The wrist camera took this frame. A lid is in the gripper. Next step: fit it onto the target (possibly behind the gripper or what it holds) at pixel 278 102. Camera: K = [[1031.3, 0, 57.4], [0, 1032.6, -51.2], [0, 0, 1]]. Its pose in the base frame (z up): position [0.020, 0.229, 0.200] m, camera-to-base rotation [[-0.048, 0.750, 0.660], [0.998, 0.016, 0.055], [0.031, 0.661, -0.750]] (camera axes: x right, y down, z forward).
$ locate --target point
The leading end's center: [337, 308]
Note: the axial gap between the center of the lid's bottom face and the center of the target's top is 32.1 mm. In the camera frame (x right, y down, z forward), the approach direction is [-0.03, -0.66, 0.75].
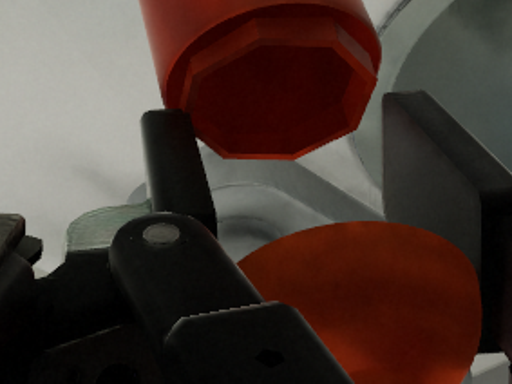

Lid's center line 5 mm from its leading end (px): [347, 343]
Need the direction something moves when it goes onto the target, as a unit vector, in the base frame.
[0.00, 0.00, -1.00]
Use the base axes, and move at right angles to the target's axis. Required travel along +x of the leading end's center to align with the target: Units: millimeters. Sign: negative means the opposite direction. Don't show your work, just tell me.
-2.4
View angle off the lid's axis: 56°
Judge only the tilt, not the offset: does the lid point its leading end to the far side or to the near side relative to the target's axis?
Far side
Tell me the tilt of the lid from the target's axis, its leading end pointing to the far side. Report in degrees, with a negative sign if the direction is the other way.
7
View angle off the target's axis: 51°
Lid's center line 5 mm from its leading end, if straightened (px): [347, 345]
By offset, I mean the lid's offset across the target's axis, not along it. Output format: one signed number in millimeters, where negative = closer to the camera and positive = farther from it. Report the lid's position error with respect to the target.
2.9
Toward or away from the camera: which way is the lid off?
Away from the camera
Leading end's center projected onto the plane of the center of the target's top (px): [288, 113]
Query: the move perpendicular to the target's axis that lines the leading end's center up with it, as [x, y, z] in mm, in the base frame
[-2.4, -2.0, 0.0]
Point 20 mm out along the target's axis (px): [306, 217]
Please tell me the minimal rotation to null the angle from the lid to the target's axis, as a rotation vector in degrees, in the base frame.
[-1, 6, 0]
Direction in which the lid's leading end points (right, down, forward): [-0.01, -0.57, 0.82]
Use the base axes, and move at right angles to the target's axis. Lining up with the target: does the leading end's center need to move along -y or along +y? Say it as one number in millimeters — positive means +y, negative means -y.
-2.0
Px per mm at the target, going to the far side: 4.2
